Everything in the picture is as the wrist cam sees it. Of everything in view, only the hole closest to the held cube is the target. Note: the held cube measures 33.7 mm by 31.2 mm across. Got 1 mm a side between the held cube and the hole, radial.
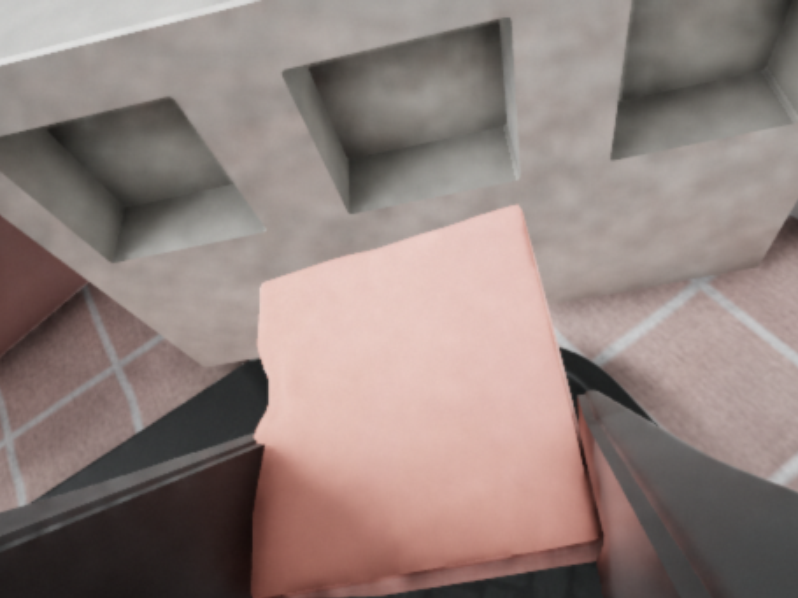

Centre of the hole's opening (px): [416, 132]
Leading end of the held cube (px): [423, 301]
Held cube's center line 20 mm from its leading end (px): [441, 435]
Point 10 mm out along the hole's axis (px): [421, 173]
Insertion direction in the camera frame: [-0.11, -0.87, 0.49]
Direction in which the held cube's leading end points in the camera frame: [-0.13, -0.88, 0.45]
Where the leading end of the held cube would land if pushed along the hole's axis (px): [405, 132]
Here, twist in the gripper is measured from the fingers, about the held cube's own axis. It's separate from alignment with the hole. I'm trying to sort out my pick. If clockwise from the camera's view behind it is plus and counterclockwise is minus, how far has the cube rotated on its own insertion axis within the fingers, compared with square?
-4°
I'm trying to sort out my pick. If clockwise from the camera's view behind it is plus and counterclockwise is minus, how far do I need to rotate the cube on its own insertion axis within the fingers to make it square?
4°
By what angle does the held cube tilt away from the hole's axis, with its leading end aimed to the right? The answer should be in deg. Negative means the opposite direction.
-1
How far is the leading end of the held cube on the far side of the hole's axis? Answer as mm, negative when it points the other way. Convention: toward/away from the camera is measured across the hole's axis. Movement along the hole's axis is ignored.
0
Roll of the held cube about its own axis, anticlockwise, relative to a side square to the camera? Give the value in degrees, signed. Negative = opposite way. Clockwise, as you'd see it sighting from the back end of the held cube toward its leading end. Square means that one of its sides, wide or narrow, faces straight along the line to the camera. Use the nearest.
15
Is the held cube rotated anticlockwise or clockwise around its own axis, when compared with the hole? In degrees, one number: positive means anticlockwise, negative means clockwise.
8
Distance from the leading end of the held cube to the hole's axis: 2 mm
